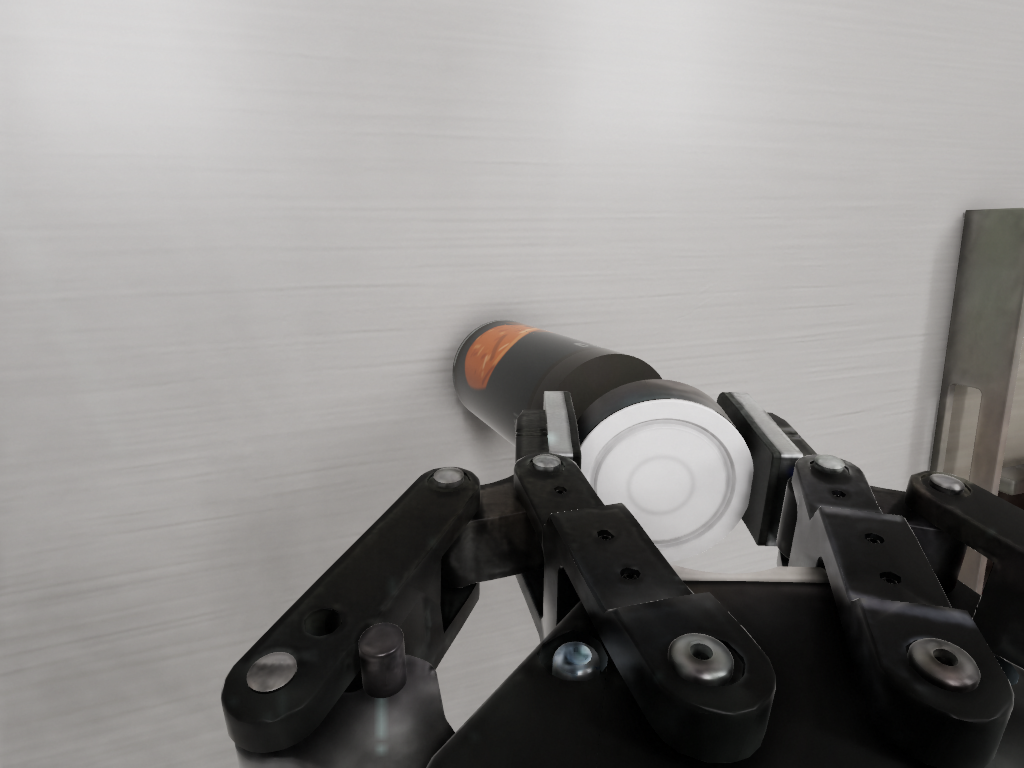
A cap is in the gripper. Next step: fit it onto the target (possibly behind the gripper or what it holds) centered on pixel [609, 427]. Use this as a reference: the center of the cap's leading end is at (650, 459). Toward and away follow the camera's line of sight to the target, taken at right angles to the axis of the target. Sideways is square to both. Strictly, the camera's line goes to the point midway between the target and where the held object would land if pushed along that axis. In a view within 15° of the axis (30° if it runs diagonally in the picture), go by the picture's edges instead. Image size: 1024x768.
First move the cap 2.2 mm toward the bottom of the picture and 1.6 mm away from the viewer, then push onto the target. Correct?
No. That move goes the wrong way. Tilt the cap's rear end 18 deg toward the top of the picture and 15 deg away from the viewer, pivoting on its leading end. Shift the cap 2.2 mm toward the top of the picture and 1.6 mm away from the viewer. Then push it straight on.
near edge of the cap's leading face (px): (582, 413)
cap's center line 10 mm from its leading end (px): (658, 479)
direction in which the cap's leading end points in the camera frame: [0.02, -0.35, 0.94]
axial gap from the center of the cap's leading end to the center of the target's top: 24.1 mm
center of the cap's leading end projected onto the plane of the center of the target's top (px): (601, 431)
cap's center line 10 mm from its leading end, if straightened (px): (675, 473)
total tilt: 23 deg
